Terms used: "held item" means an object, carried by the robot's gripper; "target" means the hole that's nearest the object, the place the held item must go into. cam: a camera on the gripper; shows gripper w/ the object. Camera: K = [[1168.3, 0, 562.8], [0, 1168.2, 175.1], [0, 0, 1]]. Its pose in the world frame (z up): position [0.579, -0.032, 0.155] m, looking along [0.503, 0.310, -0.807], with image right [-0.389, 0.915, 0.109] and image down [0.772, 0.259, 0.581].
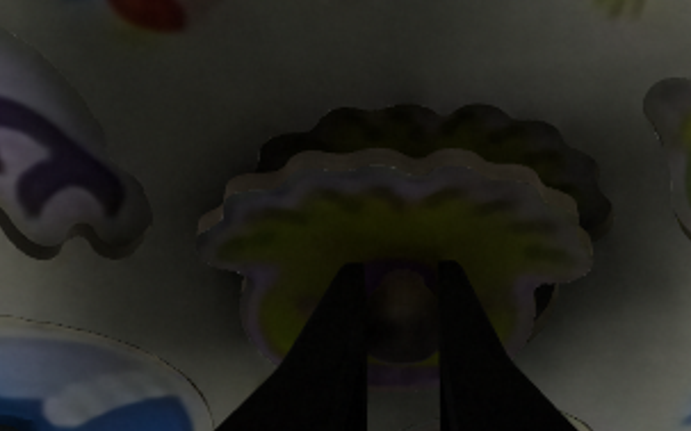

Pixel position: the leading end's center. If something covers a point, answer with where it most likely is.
(396, 265)
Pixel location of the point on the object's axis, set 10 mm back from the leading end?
(396, 316)
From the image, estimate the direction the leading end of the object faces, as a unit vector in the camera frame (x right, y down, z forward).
[-0.09, -0.72, 0.69]
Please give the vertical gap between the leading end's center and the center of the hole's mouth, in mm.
7.0 mm
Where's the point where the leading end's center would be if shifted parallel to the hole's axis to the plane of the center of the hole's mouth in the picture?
(397, 237)
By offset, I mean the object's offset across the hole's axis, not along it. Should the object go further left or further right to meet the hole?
right
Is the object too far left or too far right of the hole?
left
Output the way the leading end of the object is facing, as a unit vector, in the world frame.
[-0.18, -0.05, -0.98]
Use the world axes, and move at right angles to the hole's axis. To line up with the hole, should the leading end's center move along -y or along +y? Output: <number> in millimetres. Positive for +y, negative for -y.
4.0
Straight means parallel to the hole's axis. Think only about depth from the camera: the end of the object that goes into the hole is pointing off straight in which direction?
Toward the camera
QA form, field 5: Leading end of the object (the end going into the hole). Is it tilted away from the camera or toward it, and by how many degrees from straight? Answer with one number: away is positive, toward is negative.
-11°
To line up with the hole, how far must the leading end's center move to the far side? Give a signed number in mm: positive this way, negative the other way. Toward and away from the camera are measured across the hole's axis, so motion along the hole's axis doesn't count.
0.6
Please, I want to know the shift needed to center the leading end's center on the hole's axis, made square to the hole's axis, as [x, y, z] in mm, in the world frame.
[-0.8, 4.0, 0.0]
